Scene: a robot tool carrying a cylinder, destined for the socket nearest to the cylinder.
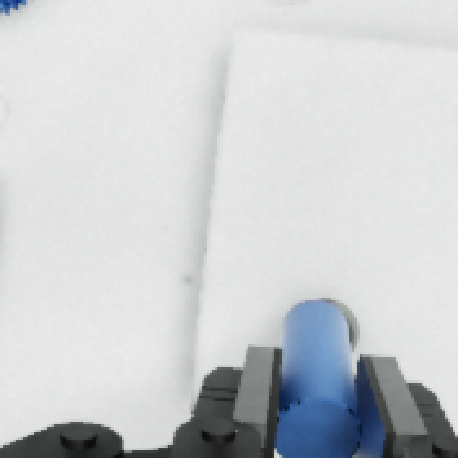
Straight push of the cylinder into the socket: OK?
Not yet. Tilt the cylinder's top 27° toward the top of the picture, pivoting on its bottom. Shift the cylinder 3 mm right. Then slide it straight in.
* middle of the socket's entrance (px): (325, 332)
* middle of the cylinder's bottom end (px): (314, 329)
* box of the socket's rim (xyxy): [291, 298, 358, 365]
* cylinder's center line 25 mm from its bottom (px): (317, 374)
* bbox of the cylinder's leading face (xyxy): [281, 298, 347, 359]
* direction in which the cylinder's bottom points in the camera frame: [0.00, -0.28, 0.96]
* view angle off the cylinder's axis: 22°
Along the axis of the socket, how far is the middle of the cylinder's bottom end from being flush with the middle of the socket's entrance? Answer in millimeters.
Can't tell exactly from nearly end-on: probably 0 to 7 mm. A side view would help.
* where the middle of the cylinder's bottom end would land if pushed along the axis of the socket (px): (313, 331)
